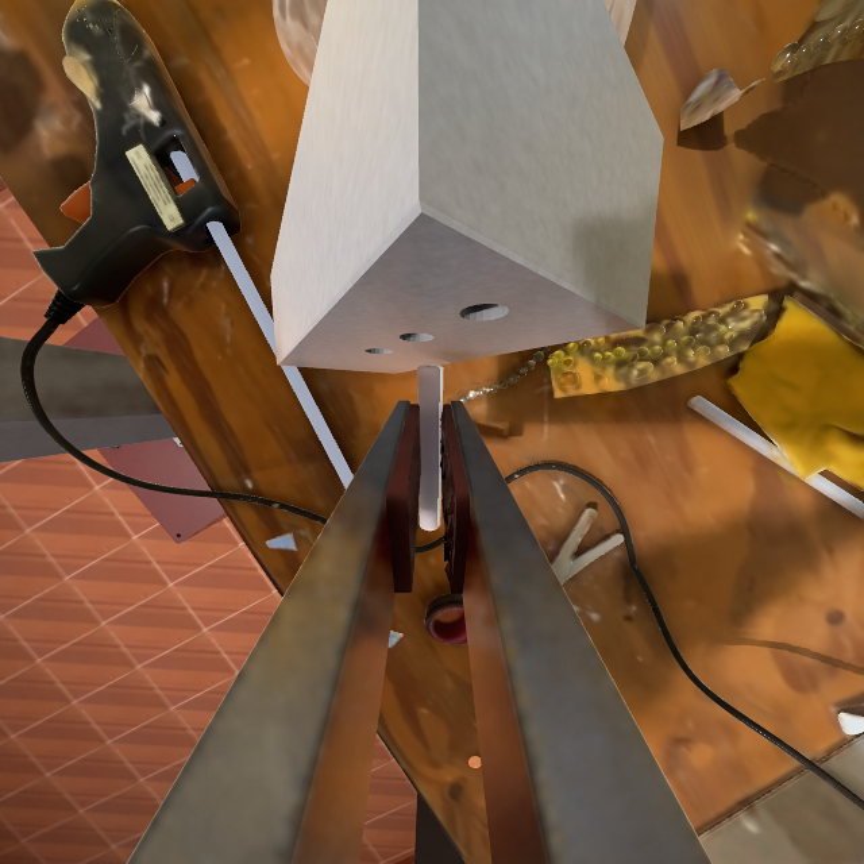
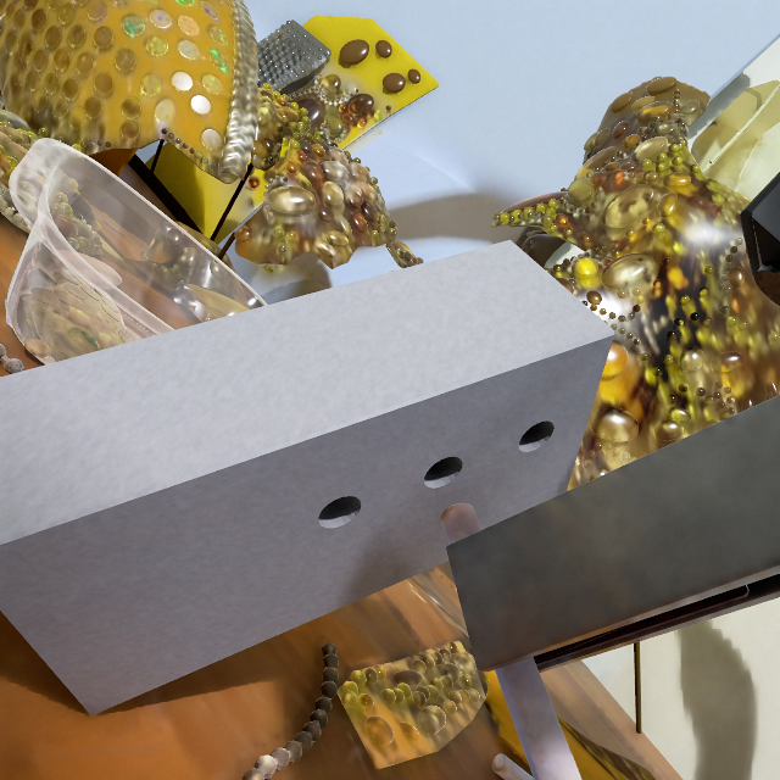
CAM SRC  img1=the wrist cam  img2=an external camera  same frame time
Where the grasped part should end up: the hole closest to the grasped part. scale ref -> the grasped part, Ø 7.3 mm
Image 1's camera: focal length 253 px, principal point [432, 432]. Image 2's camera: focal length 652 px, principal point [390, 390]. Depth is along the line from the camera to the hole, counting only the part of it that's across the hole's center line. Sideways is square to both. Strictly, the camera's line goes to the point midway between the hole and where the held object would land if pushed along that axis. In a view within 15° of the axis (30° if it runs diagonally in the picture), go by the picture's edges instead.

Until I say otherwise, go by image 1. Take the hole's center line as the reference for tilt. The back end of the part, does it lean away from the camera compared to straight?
Yes

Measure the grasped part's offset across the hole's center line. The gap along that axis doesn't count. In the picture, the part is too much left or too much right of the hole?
Too much right

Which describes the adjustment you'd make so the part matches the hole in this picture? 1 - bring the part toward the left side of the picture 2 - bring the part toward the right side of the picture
1

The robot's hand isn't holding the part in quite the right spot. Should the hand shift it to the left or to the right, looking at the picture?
It should shift it to the left.

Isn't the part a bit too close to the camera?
No
